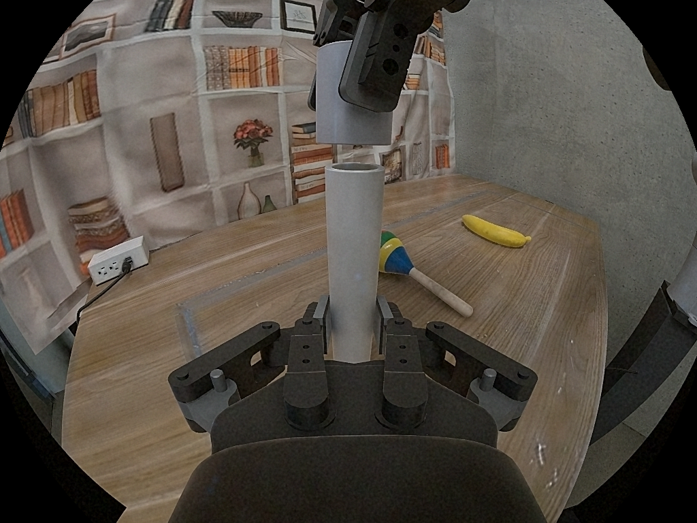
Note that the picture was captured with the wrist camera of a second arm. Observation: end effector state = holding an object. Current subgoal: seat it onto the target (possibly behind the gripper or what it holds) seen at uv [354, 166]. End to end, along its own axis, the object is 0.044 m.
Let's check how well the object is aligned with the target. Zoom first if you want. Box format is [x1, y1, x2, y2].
[310, 80, 420, 190]
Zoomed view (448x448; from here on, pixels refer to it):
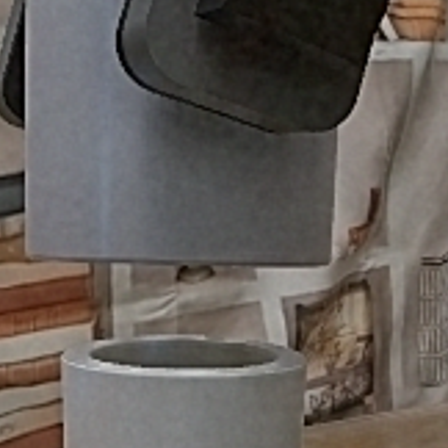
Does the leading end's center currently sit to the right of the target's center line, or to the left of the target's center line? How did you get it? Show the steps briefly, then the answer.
Leading end at (178, 257), target at (183, 351)
Gap along the axis ≈ 10.2 mm
Pushed straight on, it lands at (178, 344)
Its miss has a component of 5.4 px to the left
Scale that way ≈ 8.97 px/mm
Offset = 5.4 / 8.97 = 0.6 mm
Answer: Left
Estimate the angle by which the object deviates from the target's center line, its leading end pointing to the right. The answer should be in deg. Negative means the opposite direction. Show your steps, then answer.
Leading end at (178, 257)
10 mm back along its center line: (180, 171)
If it were straight, that would be at (178, 170)
The difference has a component of 2.0 px to the right
At about 9.14 px/mm, that's 2.0 / 9.14 = 0.2 mm
Its top leans asin(0.2 / 10) = 1° that way, so its leading end points to the left
Answer: -1
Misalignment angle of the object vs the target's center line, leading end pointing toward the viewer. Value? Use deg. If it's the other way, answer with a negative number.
+1
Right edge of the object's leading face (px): (329, 264)
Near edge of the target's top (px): (183, 373)
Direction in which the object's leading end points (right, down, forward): [-0.02, 0.87, 0.50]
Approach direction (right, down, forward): [0.00, 0.86, 0.52]
